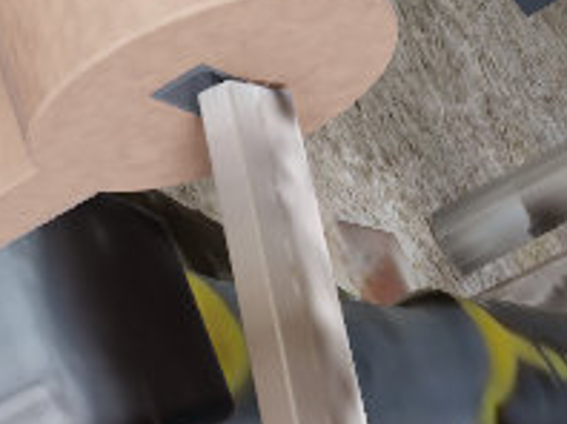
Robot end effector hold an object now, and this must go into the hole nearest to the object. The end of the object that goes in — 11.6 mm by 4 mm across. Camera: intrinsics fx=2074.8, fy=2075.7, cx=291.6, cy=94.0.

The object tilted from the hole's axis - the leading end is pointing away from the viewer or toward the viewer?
toward
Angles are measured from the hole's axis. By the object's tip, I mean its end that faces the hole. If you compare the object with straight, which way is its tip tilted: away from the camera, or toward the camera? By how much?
Toward the camera, 5 degrees
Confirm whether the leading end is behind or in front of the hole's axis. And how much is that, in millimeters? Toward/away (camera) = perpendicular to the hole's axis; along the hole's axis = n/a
in front, 0.8 mm
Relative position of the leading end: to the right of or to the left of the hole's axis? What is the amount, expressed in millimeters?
right, 2.7 mm
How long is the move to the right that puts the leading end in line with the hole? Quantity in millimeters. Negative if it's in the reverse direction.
-2.7
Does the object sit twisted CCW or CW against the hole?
It sits twisted 7° CCW.
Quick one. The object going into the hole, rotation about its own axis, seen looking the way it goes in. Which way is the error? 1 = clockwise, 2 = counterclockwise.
2
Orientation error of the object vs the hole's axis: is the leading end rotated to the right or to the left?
right
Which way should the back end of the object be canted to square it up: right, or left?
It should be canted right.
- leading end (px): (244, 88)
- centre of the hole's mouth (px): (217, 96)
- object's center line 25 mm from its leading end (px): (297, 339)
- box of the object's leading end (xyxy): [194, 71, 293, 104]
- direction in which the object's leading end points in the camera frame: [-0.20, -0.92, 0.33]
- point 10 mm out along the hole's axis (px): (251, 187)
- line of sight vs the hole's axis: 66 degrees
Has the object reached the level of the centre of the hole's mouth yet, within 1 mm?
yes
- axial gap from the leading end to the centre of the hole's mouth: 0.5 mm
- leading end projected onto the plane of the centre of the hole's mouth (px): (242, 83)
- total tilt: 10 degrees
